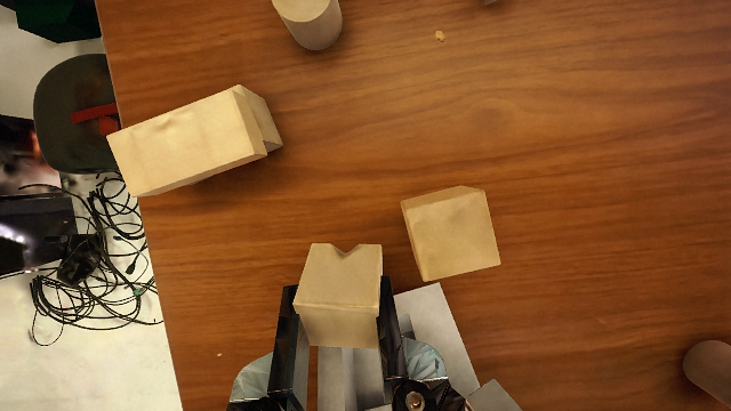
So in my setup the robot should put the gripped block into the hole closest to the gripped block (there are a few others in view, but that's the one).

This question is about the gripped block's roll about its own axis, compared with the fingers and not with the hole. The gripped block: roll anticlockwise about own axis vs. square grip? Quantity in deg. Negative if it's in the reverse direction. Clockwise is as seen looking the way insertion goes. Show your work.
Across its leading end, its midline runs from (315, 313) to (382, 315)
Square in the fingers, that would run from (314, 318) to (381, 310)
So it's rolled about 10° clockwise
Answer: -10

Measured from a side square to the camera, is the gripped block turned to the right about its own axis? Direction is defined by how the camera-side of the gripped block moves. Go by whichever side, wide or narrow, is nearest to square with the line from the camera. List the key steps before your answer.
Across its leading end, its midline runs from (315, 313) to (382, 315)
Square to the camera, that would run from (314, 321) to (381, 307)
So it's rolled about 16° to the left
Answer: No

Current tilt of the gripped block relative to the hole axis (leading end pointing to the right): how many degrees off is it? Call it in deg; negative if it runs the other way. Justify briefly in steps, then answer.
Leading end at (348, 314)
20 mm back along its center line: (343, 286)
If it were straight, that would be at (331, 288)
The difference has a component of 11.5 px to the right
At about 2.43 px/mm, that's 11.5 / 2.43 = 4.7 mm
Its rear end leans asin(4.7 / 20) = 14° that way, so its leading end points to the left
Answer: -14

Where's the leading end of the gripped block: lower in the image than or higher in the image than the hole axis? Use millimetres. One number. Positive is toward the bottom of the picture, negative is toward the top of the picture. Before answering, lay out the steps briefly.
Leading end at (348, 314), hole at (380, 359)
Gap along the axis ≈ 20.9 mm
Pushed straight in, it lands at (362, 336)
Its miss has a component of 25.3 px toward the top of the picture
Scale that way ≈ 2.21 px/mm
Offset = 25.3 / 2.21 = 11.4 mm
Answer: -11.4

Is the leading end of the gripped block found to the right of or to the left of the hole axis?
Left

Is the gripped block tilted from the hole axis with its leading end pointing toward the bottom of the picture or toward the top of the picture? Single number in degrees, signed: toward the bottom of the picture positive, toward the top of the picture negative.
2

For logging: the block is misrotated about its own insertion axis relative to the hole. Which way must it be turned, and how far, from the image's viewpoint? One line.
counterclockwise 12 degrees
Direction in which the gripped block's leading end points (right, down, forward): [0.06, 0.79, 0.61]
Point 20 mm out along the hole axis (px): (367, 339)
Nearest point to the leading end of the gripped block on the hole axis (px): (366, 338)
